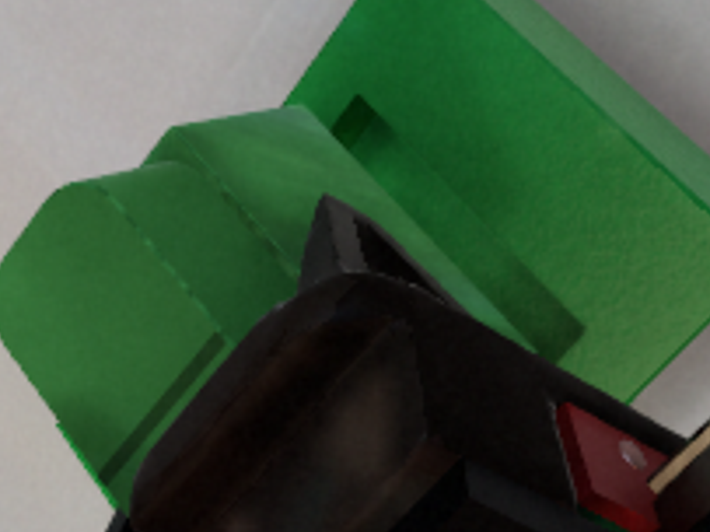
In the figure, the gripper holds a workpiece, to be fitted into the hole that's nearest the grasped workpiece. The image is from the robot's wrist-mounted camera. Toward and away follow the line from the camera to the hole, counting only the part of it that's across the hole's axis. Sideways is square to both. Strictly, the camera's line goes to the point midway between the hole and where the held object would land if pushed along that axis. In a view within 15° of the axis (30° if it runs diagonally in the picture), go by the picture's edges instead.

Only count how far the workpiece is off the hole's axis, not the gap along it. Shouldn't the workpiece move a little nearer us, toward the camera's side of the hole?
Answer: No
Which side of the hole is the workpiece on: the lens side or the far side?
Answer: the lens side
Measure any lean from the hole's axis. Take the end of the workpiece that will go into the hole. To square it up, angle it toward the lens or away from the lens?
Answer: Toward the lens
